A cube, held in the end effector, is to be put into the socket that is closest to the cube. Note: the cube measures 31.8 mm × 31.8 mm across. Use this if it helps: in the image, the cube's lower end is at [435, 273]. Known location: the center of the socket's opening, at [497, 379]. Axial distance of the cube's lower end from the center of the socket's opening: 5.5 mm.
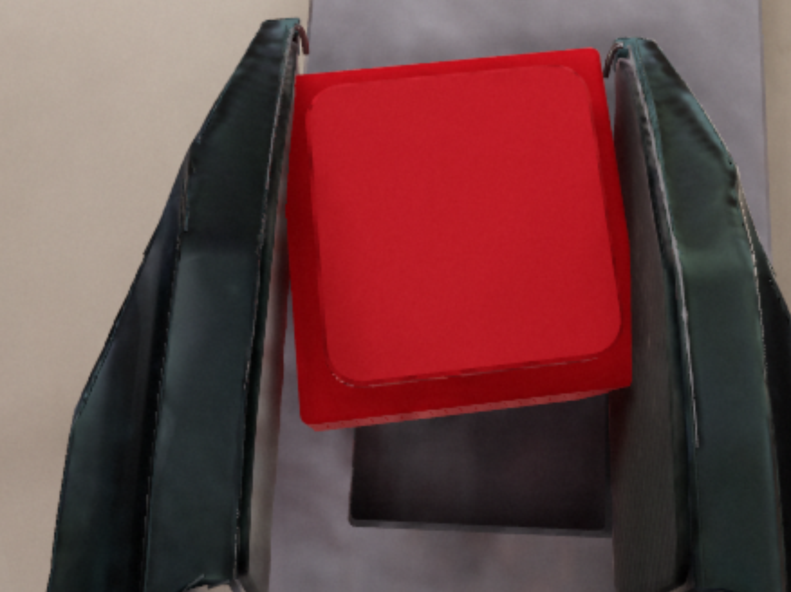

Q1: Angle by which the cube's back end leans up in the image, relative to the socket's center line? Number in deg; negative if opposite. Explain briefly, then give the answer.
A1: Leading end at [435, 273]
30 mm back along its center line: [452, 237]
If it were straight, that would be at [448, 235]
The difference has a component of 2.3 px down in the image
At about 10.28 px/mm, that's 2.3 / 10.28 = 0.2 mm
Its back end leans asin(0.2 / 30) = 0° that way
Answer: 0
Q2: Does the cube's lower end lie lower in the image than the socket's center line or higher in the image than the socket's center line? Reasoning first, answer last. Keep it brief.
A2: Leading end at [435, 273], socket at [497, 379]
Gap along the axis ≈ 5.5 mm
Pushed straight in, it lands at [433, 279]
Its miss has a component of 99.6 px up in the image
Scale that way ≈ 8.6 px/mm
Offset = 99.6 / 8.6 = 11.6 mm
Answer: higher
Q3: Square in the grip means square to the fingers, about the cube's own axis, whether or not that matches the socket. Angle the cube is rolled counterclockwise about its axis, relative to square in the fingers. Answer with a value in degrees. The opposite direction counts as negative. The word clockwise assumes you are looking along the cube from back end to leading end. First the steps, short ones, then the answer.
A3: Across its leading end, its midline runs from [300, 288] to [566, 259]
Square in the fingers, that would run from [300, 267] to [567, 279]
So it's rolled about 9° counterclockwise
Answer: +9
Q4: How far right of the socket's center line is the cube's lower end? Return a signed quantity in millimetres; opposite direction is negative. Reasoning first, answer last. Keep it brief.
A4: Leading end at [435, 273], socket at [497, 379]
Gap along the axis ≈ 5.5 mm
Pushed straight in, it lands at [433, 279]
Its miss has a component of 64.6 px left
Scale that way ≈ 8.23 px/mm
Offset = 64.6 / 8.23 = 7.8 mm
Answer: -7.8
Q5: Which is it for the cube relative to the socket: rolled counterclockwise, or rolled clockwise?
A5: counterclockwise
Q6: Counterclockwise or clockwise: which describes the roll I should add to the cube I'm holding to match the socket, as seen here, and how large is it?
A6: Clockwise, 9°.
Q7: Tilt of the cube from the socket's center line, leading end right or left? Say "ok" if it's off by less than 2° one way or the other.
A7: ok
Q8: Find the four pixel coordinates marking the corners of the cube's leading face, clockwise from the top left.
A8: [291, 154], [548, 129], [585, 398], [311, 432]
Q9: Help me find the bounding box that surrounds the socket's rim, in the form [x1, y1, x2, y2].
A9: [347, 229, 637, 539]
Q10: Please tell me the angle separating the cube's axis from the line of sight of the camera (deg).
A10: 7°
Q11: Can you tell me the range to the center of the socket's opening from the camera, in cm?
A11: 17.6 cm
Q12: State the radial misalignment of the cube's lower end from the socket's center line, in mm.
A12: 14.0 mm
